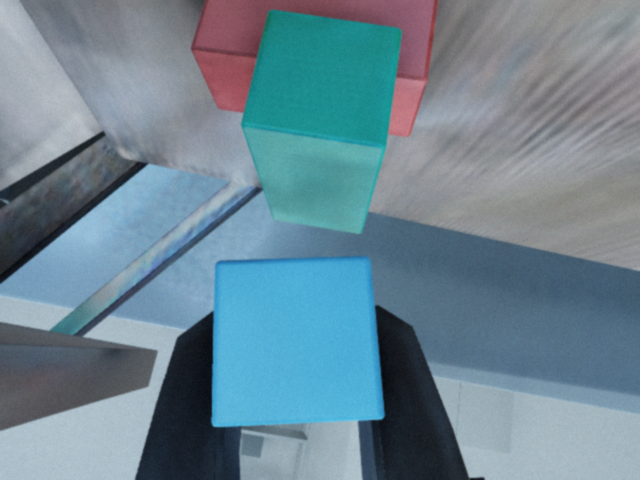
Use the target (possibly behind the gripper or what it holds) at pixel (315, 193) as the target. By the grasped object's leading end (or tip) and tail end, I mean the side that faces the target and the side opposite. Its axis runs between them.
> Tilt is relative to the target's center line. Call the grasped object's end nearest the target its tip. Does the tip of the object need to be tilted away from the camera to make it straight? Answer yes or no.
no

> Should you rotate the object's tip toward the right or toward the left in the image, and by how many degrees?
Toward the right, 12°
